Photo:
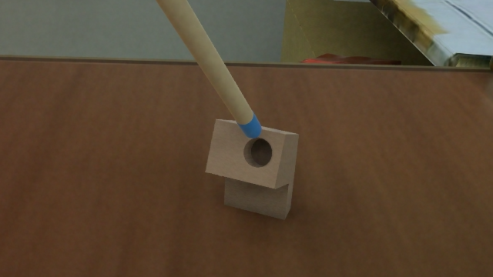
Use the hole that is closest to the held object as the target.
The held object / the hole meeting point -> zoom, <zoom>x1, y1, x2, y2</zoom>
<zoom>200, 80, 320, 200</zoom>
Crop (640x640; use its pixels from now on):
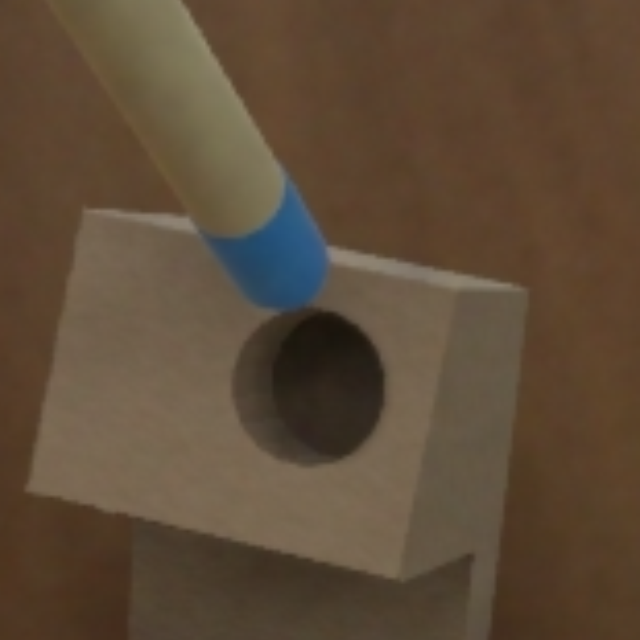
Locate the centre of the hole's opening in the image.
[308, 387]
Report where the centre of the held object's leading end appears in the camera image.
[289, 278]
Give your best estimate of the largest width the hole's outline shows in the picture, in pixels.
160
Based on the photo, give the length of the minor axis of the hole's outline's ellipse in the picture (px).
152
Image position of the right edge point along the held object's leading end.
[332, 277]
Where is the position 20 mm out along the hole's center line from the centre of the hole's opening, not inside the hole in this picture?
[241, 395]
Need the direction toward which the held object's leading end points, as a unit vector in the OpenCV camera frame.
[0.29, 0.43, 0.85]
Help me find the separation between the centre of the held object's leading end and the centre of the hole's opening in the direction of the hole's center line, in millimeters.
14
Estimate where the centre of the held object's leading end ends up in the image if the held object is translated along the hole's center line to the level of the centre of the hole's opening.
[332, 278]
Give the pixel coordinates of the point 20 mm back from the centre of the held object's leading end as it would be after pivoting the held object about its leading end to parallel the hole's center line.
[216, 277]
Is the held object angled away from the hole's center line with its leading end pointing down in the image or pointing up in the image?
down
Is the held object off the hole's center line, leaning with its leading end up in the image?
no
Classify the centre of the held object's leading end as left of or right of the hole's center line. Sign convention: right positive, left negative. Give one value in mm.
2
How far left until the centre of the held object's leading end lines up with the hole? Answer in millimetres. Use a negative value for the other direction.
2
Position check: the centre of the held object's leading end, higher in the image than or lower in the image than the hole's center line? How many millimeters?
9 mm higher
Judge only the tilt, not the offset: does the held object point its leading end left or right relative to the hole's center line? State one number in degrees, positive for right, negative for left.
2.5
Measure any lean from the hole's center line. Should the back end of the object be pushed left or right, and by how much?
Right, 2.5°
